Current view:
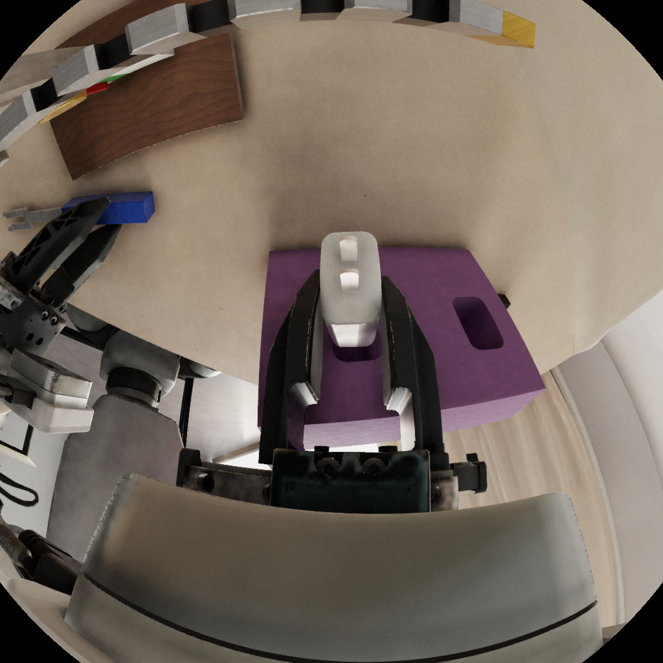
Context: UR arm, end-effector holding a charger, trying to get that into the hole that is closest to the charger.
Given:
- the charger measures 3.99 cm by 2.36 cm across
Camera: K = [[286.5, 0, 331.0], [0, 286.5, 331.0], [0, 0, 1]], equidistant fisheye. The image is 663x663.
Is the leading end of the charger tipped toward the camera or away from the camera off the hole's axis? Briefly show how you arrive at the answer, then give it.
If it were straight, the charger would be seen about 43° from end-on
It's seen about 18° from end-on
Its rear end leans 43 - 18 = 25° toward the camera, so its leading end points away from the camera
Answer: Away
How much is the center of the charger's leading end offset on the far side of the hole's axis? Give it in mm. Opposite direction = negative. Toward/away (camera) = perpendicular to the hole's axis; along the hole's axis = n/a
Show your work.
Leading end at [352, 310], hole at [354, 328]
Gap along the axis ≈ 10.4 mm
Pushed straight in, it lands at [351, 322]
Its miss has a component of 4.9 px away from the camera
Scale that way ≈ 1.38 px/mm
Offset = 4.9 / 1.38 = 3.6 mm
Answer: 3.6
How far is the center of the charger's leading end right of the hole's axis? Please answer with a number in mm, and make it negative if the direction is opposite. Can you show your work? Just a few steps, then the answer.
Leading end at [352, 310], hole at [354, 328]
Gap along the axis ≈ 10.4 mm
Pushed straight in, it lands at [351, 322]
Its miss has a component of 3.7 px left
Scale that way ≈ 1.8 px/mm
Offset = 3.7 / 1.8 = 2.1 mm
Answer: -2.1
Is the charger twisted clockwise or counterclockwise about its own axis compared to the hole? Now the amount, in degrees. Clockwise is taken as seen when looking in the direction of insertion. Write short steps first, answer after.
Across its leading end, its midline runs from [330, 311] to [374, 309]
Matched to the hole, that would run from [330, 313] to [374, 307]
So it's rolled about 6° clockwise
Answer: Clockwise, 6°
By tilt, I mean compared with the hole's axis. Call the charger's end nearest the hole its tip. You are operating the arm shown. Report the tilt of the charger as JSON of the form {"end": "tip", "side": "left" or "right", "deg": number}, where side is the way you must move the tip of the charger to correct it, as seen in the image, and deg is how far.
{"end": "tip", "side": "left", "deg": 3}
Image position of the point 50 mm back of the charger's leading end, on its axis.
[349, 268]
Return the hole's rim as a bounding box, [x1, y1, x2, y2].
[328, 300, 381, 361]
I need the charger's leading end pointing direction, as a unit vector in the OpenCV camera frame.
[0.09, 0.24, 0.97]
